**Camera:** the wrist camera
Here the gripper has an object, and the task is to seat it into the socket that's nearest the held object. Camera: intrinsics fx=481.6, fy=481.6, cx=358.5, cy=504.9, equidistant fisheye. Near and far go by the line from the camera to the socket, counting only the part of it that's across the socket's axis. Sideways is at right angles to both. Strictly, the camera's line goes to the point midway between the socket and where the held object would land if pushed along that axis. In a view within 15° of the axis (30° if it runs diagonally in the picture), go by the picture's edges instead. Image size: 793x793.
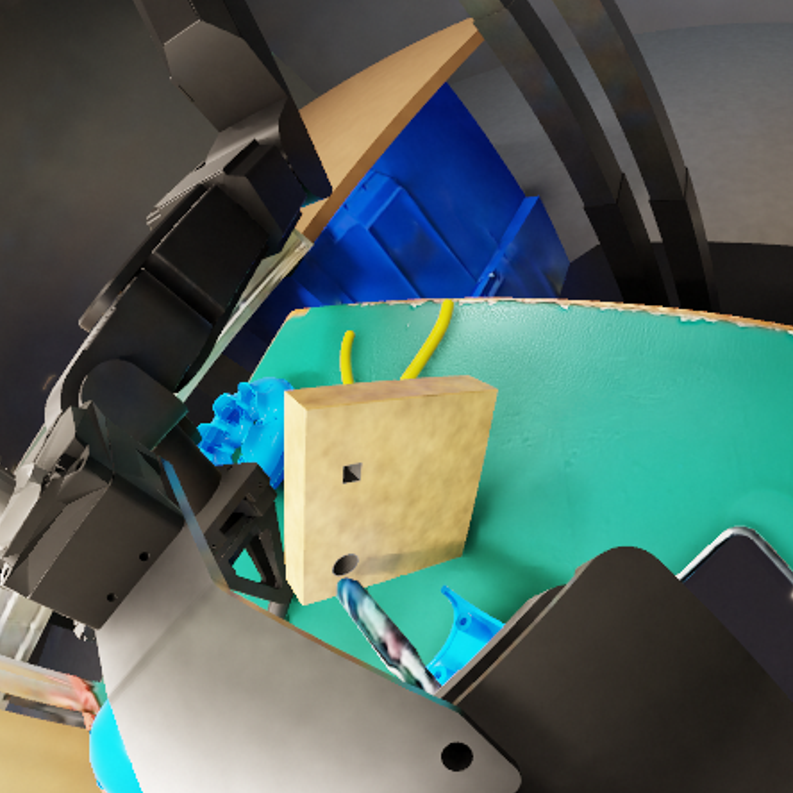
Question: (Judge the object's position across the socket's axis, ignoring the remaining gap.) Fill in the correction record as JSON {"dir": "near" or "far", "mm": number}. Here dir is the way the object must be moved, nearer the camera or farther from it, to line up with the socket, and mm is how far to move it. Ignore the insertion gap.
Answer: {"dir": "far", "mm": 3.7}
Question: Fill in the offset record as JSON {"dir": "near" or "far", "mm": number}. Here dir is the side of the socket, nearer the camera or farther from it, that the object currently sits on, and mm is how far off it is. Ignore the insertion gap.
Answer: {"dir": "near", "mm": 3.7}
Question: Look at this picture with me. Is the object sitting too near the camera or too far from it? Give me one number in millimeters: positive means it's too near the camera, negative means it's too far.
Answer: +3.7 mm
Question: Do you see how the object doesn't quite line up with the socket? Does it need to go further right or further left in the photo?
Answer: It needs to go further right.
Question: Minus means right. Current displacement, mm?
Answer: 5.8 mm
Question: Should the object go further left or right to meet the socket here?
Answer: right
